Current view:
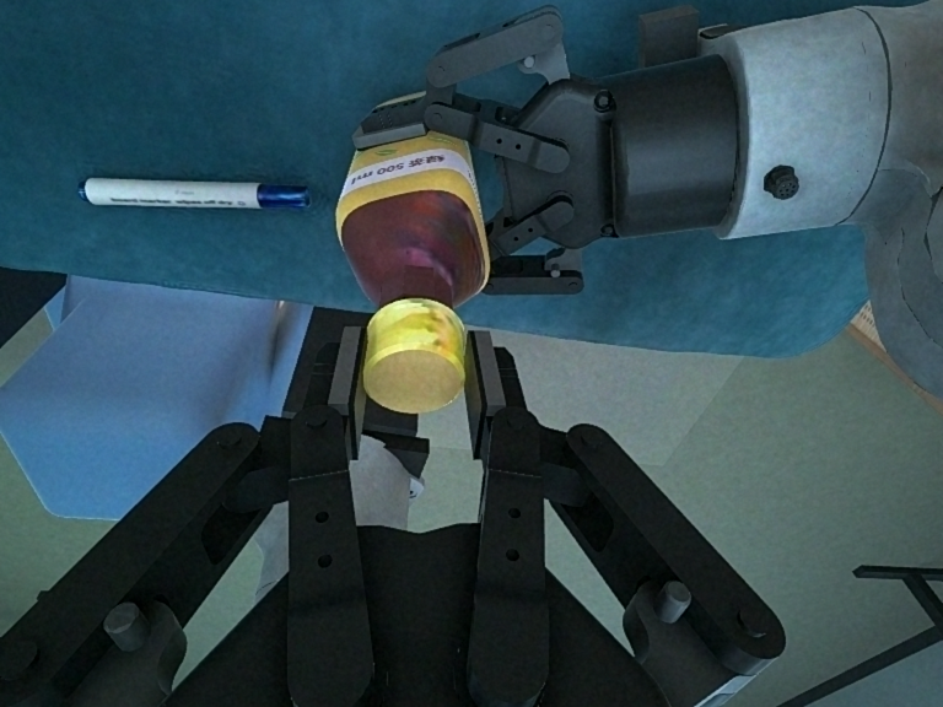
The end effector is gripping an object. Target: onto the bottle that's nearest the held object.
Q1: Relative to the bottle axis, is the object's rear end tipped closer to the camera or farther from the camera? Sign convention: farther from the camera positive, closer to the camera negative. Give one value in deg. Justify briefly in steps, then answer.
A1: If it were straight, the object would be seen about 38° from end-on
It's seen about 39° from end-on
Its rear end leans 39 - 38 = 1° farther from the camera, so its leading end points closer to the camera
Answer: 1
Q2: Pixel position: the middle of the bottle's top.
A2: [415, 325]
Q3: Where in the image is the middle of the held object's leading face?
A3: [416, 337]
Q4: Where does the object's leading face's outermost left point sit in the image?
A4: [366, 335]
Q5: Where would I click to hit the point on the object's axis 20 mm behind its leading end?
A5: [415, 377]
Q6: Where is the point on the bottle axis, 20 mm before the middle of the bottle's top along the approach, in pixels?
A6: [414, 362]
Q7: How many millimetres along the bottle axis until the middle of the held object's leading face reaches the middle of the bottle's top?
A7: 8.5 mm
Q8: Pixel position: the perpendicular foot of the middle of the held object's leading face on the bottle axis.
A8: [414, 340]
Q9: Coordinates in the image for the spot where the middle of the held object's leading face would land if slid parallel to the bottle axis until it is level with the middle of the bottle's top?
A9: [416, 322]
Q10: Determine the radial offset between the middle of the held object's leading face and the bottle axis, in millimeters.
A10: 1.7 mm
